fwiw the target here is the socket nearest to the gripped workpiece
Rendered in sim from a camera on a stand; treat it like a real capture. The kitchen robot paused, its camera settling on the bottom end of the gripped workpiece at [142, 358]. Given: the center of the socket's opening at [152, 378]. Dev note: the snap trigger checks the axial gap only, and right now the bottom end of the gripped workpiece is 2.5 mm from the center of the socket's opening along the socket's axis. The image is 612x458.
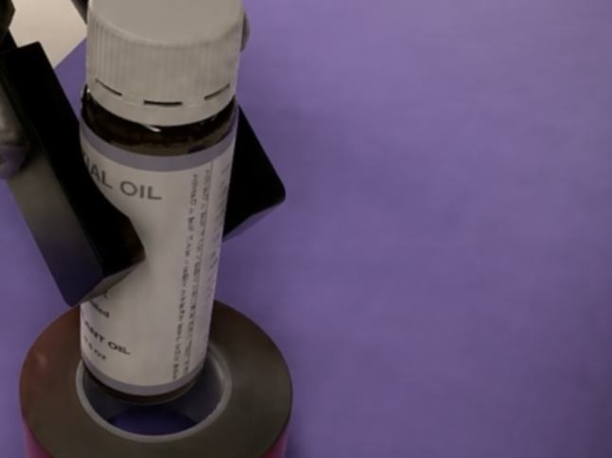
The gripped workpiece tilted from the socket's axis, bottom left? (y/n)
Yes
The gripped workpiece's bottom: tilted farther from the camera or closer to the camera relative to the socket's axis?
Farther
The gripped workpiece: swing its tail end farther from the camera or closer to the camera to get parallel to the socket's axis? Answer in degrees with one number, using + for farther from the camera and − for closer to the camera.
3
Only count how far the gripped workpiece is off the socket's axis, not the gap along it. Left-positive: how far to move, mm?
-2 mm
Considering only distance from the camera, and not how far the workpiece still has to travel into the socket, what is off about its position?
It is too far from the camera
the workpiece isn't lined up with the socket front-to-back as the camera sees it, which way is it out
back, away from the camera
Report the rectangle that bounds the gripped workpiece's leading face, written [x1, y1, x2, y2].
[81, 313, 203, 408]
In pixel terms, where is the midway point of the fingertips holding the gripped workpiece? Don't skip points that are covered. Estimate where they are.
[176, 253]
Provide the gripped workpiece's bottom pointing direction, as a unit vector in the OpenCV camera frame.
[-0.04, 0.71, 0.71]
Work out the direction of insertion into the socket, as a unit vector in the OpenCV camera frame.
[0.00, 0.75, 0.67]
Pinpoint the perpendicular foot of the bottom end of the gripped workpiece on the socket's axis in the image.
[152, 369]
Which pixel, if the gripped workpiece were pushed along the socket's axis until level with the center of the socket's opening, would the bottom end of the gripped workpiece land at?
[142, 367]
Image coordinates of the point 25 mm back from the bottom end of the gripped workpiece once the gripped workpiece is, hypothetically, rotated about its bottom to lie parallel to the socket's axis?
[143, 260]
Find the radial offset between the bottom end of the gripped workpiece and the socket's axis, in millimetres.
3
